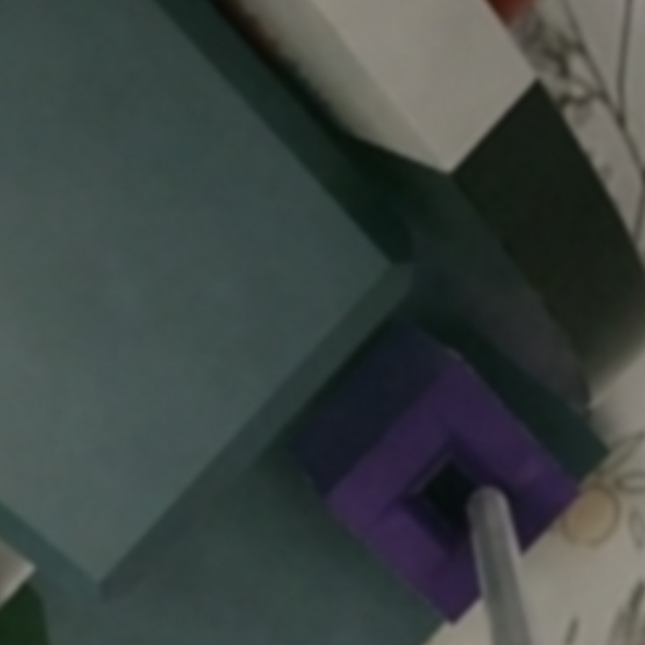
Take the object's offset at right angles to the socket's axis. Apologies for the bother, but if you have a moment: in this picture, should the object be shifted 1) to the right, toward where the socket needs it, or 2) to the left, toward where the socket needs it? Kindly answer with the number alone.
2

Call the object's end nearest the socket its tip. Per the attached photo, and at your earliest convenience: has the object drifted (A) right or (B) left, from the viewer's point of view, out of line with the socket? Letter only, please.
A

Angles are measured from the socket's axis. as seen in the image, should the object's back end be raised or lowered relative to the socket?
it should be raised.

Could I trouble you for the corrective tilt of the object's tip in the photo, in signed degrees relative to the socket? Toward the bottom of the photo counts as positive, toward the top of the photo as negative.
+3°

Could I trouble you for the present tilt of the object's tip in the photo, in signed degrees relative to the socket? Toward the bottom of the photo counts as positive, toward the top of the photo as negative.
-3°

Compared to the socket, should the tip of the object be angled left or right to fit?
Left.
